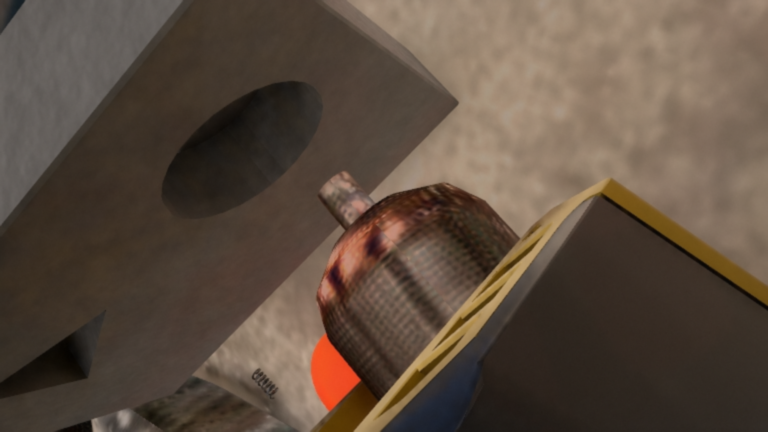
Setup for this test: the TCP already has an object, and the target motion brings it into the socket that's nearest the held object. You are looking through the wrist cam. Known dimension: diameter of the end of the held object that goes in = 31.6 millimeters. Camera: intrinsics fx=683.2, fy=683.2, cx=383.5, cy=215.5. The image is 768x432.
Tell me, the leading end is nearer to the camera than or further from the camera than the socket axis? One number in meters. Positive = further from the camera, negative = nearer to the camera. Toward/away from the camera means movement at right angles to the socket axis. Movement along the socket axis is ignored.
0.000
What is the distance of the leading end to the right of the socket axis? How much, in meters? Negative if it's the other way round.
+0.008
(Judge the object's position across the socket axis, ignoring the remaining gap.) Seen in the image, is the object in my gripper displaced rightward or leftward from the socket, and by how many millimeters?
Rightward, 8 mm
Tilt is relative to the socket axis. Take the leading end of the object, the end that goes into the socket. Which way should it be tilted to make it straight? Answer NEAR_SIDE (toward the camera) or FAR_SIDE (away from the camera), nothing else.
FAR_SIDE
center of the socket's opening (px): (247, 153)
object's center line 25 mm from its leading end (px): (427, 295)
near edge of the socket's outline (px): (211, 116)
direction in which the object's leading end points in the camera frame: [-0.64, -0.74, 0.20]
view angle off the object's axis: 74°
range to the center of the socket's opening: 12.4 cm
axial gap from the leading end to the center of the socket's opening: 0.015 m
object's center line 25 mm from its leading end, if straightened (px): (426, 295)
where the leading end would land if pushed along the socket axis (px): (281, 125)
